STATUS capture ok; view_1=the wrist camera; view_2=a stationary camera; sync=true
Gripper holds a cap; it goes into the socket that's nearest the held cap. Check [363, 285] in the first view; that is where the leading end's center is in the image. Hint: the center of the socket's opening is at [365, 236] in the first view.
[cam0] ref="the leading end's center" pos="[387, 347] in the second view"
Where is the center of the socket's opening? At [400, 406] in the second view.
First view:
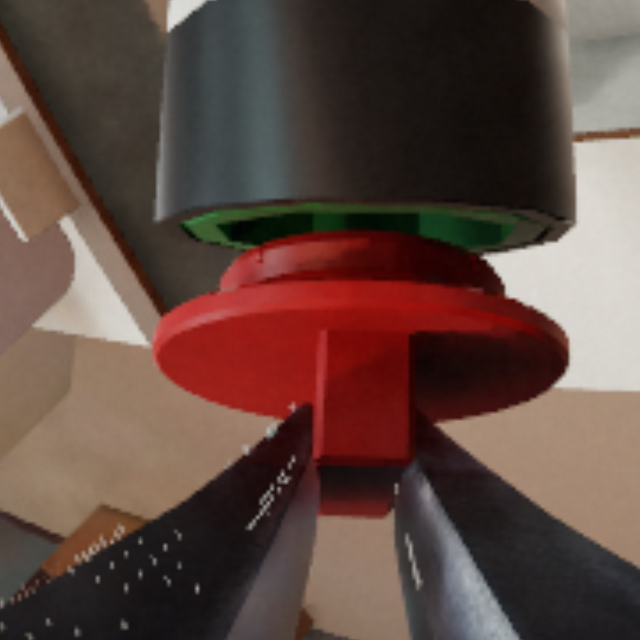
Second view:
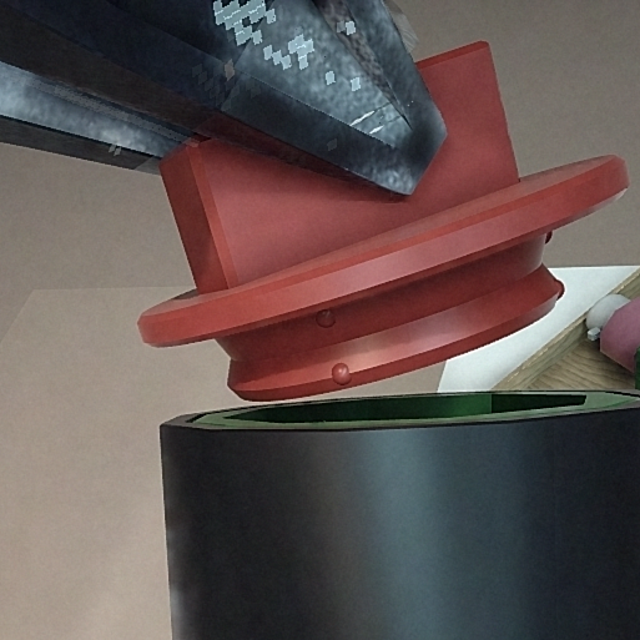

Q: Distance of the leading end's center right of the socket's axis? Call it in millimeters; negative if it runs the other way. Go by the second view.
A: -1.5
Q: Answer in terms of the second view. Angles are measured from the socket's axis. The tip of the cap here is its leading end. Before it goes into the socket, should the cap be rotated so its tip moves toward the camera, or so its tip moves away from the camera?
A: It should be rotated so its tip moves toward the camera.
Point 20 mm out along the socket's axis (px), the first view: [363, 370]
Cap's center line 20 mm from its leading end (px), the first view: [358, 418]
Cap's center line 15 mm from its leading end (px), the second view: [355, 231]
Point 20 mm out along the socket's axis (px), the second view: [396, 246]
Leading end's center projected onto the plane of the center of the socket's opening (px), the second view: [388, 407]
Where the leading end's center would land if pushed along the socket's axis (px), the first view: [363, 234]
